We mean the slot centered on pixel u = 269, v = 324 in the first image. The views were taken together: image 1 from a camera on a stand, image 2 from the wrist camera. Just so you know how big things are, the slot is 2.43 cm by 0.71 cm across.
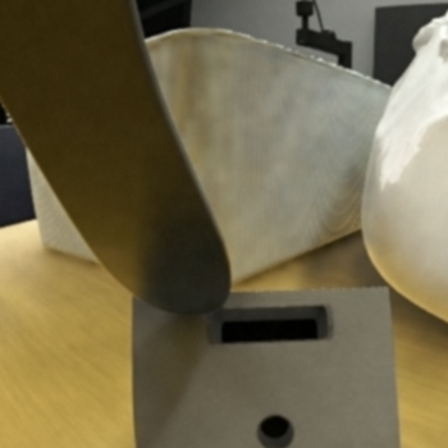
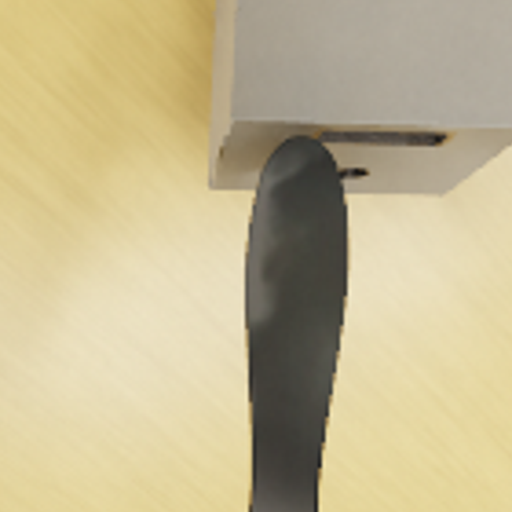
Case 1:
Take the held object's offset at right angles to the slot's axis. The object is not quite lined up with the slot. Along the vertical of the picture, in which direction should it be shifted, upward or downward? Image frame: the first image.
Downward
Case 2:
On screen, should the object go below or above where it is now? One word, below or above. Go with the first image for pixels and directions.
below
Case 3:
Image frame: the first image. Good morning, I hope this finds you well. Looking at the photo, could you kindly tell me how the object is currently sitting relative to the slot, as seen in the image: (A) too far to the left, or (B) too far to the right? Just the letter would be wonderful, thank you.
A
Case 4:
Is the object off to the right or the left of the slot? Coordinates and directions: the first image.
It's off to the left.
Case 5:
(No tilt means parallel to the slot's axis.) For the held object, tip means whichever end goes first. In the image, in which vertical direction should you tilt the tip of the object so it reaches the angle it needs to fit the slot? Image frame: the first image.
Up
